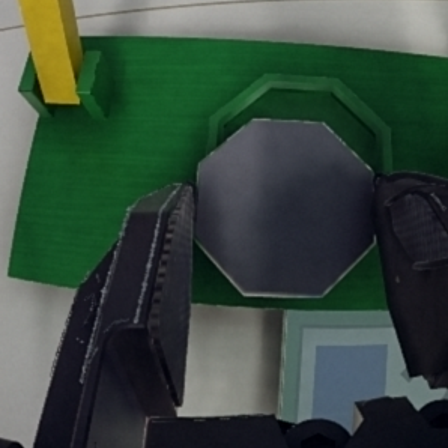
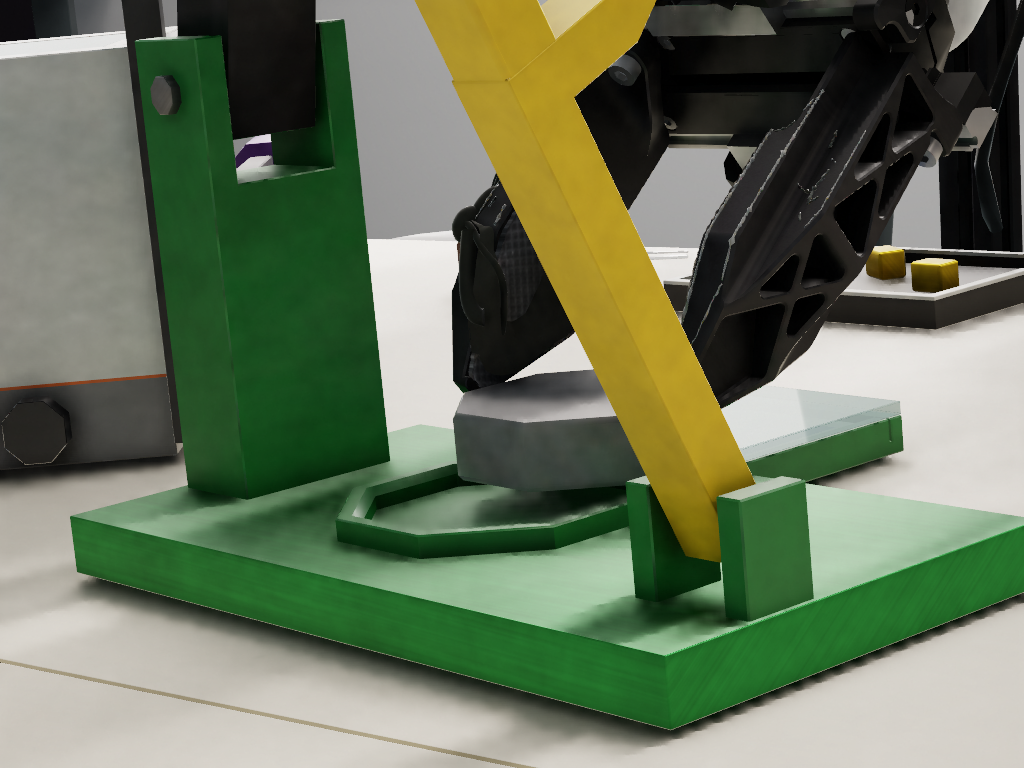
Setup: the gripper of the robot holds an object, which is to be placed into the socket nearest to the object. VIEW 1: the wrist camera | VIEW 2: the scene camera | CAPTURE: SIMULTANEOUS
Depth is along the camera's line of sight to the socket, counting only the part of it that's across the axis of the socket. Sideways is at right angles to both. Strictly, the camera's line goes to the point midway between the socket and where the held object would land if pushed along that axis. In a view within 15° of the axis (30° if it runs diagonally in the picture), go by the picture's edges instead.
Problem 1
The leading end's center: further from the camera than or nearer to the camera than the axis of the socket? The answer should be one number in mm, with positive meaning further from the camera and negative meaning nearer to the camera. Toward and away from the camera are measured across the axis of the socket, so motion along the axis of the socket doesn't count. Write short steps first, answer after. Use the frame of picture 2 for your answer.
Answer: Picture 2: leading end at (587, 459), socket at (498, 491)
Picture 1: leading end at (282, 213), socket at (301, 158)
Let g be the gap along the axis, d the offset away from picture 2's camera, and s the offset to the right in picture 2
s ≈ 15.9 mm
In picture 2 it looks 4.0 mm out along the axis: 0.97 g + 0.23 d = 4.0
In picture 1 it looks 0.7 mm across the axis (right is positive): 0.93 d - 0.37 s = 0.7
Solving: g = 2.4 mm, d = 7.1 mm
=> 7.1
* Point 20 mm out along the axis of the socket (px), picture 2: (487, 378)
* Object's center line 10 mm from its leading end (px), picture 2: (582, 404)
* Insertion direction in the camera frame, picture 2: [0.09, 0.98, 0.19]
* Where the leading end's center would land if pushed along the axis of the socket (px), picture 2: (588, 473)
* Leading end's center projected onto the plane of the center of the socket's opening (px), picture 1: (281, 215)

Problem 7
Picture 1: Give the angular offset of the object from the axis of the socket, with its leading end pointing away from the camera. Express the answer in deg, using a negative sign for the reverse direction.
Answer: 0
